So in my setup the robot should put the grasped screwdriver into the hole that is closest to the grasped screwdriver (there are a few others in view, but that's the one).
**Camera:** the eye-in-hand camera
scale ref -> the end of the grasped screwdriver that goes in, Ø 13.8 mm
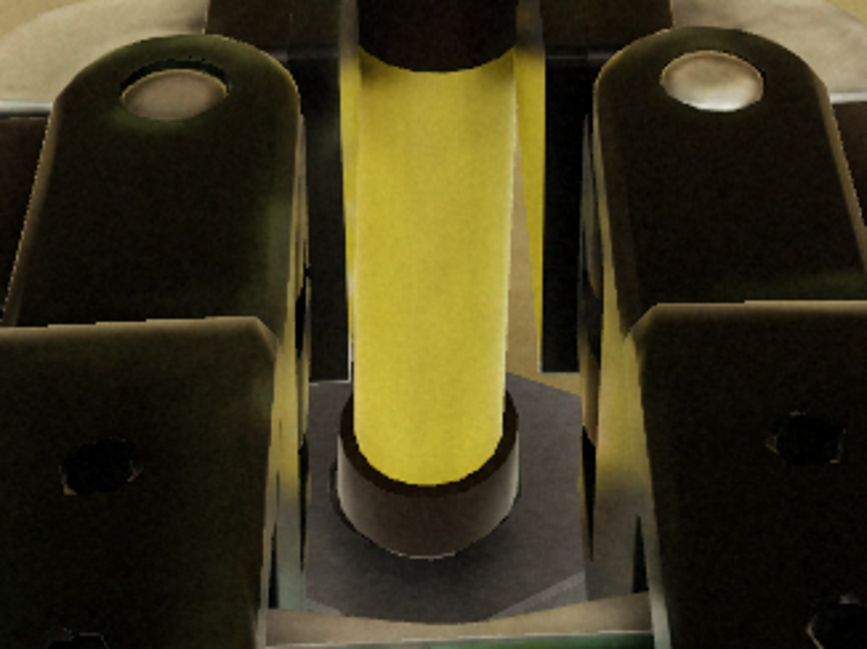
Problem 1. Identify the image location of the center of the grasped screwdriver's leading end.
(427, 504)

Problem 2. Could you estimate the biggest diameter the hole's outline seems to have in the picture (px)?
192 px

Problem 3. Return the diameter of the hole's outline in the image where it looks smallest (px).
134 px

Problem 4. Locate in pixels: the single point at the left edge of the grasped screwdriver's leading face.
(350, 505)

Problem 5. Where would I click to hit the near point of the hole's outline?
(422, 552)

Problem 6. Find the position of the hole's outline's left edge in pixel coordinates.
(327, 481)

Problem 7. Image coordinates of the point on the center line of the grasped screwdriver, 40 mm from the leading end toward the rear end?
(435, 119)

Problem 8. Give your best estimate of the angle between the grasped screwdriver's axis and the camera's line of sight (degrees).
39 deg

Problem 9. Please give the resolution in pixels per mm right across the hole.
12.5

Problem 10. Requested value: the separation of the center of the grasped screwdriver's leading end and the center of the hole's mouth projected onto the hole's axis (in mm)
2 mm

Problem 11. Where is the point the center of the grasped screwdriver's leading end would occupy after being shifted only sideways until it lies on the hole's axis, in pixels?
(425, 460)

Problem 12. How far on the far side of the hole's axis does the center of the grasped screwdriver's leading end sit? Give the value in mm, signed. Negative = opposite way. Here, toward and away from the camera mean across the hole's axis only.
-5

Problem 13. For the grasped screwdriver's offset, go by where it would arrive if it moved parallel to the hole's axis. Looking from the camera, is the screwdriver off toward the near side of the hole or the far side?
Near side

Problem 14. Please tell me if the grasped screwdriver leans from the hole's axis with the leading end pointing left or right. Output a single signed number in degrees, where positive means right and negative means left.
1

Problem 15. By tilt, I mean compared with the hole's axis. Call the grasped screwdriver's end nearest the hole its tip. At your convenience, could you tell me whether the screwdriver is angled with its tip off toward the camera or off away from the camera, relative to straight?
Away

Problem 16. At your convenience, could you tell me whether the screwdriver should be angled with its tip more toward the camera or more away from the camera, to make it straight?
Toward
